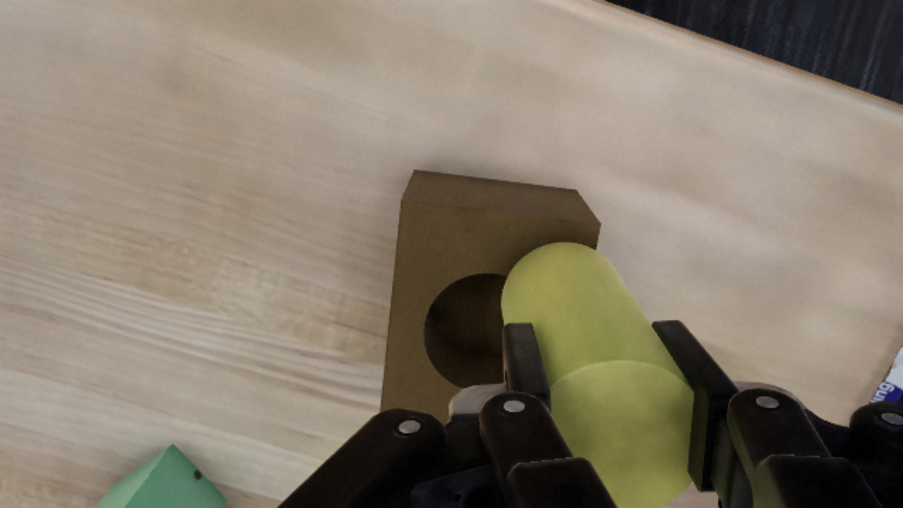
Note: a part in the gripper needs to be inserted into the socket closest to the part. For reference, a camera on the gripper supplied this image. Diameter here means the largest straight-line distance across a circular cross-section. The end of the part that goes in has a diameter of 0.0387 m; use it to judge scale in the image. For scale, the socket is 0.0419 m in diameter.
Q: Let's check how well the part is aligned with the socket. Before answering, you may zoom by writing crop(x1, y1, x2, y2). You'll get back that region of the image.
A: crop(300, 8, 800, 508)
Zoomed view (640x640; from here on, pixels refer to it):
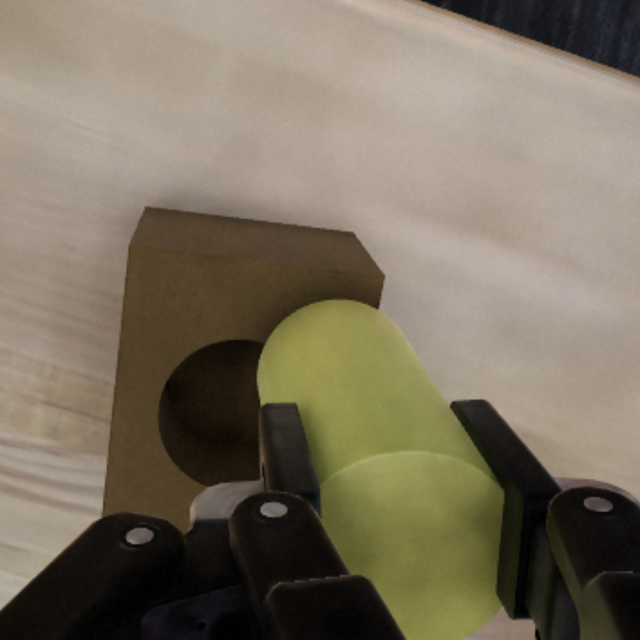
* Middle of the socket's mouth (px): (239, 418)
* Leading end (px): (334, 375)
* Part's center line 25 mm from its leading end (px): (350, 419)
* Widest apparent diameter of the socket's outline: 165 px
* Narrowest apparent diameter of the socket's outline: 153 px
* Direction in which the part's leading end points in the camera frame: [0.02, -0.31, 0.95]
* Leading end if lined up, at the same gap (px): (240, 424)
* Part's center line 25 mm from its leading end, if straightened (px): (349, 418)
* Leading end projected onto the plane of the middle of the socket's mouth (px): (332, 370)
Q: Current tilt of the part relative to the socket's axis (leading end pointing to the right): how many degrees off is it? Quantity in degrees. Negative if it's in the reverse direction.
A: -0.3
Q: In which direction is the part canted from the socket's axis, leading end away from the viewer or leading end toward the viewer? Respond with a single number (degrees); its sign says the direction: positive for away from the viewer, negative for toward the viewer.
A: -1.0
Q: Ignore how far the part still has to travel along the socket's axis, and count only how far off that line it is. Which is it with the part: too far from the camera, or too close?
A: Too close to the camera, 8.2 mm.
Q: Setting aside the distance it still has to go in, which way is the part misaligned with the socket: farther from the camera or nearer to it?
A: Nearer
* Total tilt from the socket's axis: 1.1°
